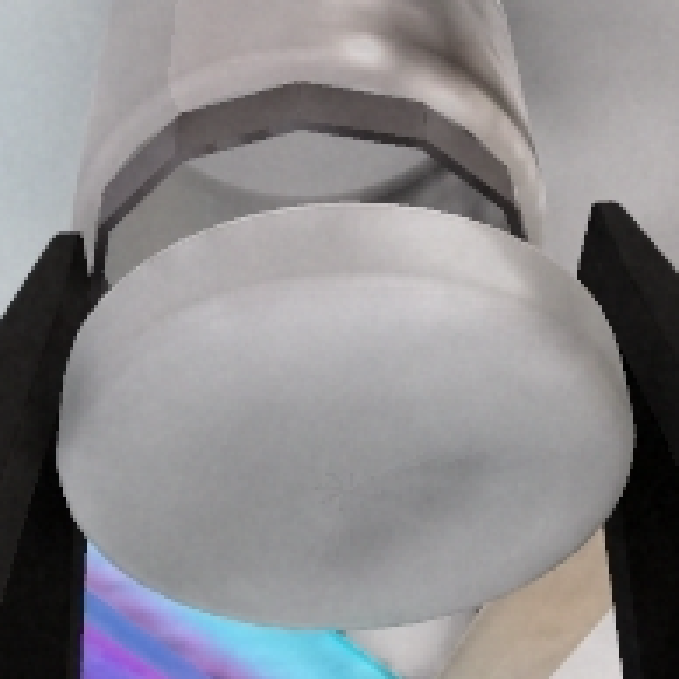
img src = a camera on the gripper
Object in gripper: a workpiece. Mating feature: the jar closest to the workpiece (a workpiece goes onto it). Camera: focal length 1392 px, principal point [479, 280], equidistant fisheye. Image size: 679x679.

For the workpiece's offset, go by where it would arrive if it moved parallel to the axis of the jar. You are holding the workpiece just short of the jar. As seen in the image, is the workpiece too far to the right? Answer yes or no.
Yes
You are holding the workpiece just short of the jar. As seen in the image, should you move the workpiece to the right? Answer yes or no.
No
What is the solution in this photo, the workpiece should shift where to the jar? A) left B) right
A
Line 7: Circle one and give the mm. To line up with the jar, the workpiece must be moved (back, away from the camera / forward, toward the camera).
Back, away from the camera, 2.4 mm
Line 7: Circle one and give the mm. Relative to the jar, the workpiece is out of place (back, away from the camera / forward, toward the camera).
Forward, toward the camera, 2.4 mm
